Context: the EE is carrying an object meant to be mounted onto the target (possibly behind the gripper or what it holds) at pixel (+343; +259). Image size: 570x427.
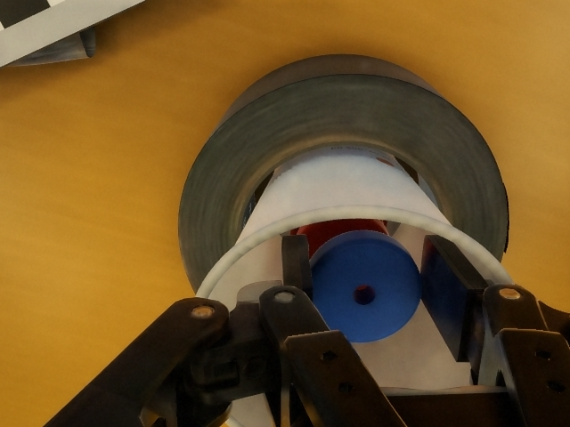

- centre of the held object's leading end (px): (359, 280)
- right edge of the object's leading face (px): (415, 271)
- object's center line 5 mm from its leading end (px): (361, 287)
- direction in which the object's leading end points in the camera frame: [-0.03, -0.35, 0.94]
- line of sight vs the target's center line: 31°
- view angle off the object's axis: 29°
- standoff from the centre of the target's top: 22 mm
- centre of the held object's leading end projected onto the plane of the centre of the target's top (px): (354, 247)
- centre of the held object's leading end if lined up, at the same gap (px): (347, 293)
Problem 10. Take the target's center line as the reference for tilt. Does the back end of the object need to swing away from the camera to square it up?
Yes
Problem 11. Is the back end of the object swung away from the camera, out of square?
No
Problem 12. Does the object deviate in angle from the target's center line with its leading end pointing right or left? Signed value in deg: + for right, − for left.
-5
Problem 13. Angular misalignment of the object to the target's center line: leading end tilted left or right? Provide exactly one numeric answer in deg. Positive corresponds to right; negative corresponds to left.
-5
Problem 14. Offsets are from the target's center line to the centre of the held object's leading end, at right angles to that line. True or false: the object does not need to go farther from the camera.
False
